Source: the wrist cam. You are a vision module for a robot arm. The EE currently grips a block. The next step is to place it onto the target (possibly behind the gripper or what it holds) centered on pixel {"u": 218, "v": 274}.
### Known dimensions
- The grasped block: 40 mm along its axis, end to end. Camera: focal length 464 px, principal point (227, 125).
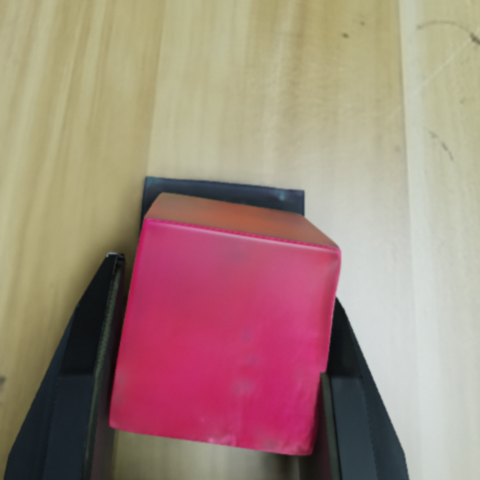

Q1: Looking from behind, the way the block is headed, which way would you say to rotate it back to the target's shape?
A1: Counterclockwise.

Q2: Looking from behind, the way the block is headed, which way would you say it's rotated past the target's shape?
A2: Clockwise.

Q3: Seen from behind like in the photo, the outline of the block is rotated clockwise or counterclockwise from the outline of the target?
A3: clockwise

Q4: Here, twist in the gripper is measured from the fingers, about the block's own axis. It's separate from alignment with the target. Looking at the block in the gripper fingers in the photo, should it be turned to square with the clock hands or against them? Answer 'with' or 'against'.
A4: against

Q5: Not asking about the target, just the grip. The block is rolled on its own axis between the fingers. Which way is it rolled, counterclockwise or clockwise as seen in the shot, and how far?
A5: Clockwise, 6°

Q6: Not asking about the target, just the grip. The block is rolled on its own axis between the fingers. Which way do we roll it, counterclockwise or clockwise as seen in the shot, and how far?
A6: Counterclockwise, 6°

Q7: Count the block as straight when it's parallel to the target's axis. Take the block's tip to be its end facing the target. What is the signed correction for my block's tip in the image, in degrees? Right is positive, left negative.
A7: 2°

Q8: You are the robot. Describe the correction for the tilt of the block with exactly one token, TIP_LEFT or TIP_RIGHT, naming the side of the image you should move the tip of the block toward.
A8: TIP_RIGHT

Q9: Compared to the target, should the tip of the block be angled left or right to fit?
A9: Right.

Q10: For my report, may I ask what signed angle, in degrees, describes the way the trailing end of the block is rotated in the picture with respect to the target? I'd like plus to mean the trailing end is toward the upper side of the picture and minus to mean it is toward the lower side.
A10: -14°

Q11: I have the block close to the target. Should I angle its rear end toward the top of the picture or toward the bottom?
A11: Top

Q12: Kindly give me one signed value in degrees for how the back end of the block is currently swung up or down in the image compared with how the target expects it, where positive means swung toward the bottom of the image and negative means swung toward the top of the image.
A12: +14°
